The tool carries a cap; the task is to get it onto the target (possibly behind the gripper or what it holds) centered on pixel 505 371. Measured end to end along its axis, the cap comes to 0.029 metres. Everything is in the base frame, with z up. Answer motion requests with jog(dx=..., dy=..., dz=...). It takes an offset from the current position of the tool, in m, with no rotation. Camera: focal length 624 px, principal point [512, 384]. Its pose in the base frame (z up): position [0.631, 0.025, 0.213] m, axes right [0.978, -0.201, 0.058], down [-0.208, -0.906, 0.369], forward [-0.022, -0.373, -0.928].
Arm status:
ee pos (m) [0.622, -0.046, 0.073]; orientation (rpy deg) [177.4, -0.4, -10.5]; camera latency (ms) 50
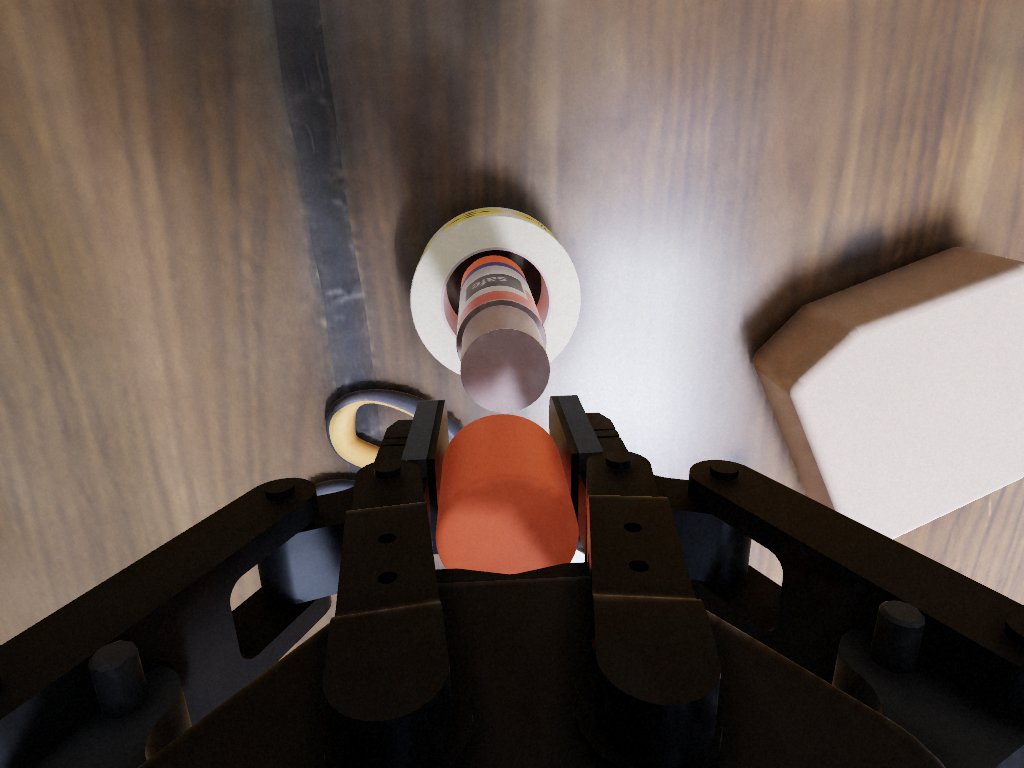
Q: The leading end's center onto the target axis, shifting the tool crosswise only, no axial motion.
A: jog(dx=0.005, dy=0.012, dz=0.000)
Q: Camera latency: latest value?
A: 50 ms
